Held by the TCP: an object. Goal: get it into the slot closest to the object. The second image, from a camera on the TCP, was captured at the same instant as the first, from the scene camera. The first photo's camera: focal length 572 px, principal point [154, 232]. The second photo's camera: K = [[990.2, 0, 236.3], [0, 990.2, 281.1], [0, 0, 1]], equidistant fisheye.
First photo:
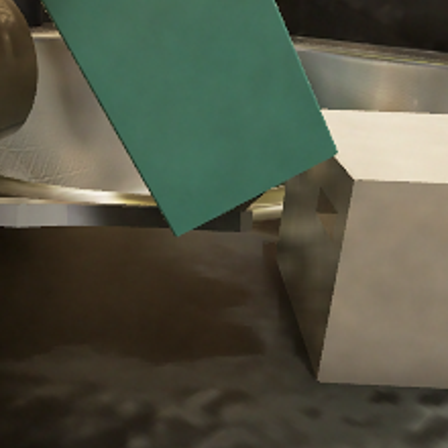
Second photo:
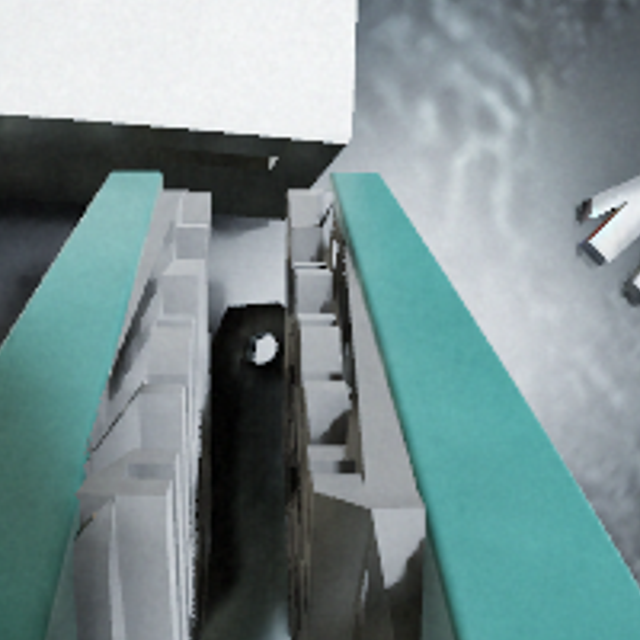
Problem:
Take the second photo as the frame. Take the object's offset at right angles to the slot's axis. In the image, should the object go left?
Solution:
Yes
